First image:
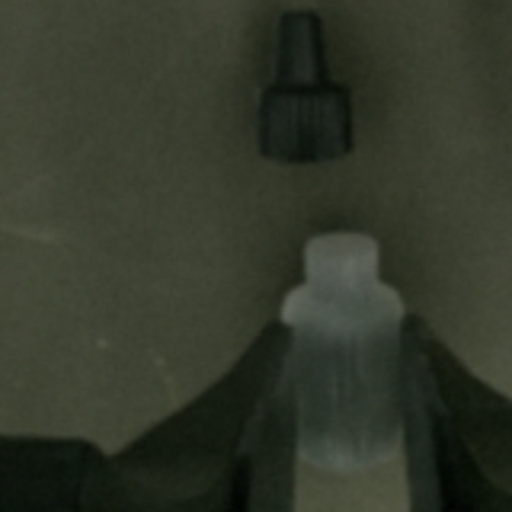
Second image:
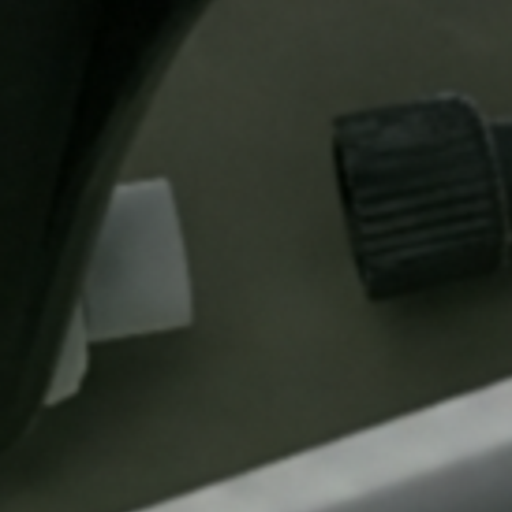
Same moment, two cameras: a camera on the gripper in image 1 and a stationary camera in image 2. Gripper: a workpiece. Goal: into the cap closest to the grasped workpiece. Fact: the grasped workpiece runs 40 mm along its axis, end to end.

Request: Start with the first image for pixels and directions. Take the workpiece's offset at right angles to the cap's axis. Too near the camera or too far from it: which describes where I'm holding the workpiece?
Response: Too near the camera.
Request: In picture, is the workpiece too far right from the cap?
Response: Yes
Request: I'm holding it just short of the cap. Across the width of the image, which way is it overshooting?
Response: To the right.
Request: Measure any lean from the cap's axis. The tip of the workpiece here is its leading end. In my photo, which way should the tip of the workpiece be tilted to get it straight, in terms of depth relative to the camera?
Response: Toward the camera
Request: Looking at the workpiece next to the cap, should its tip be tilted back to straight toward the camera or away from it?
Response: Its tip should be tilted back toward the camera.
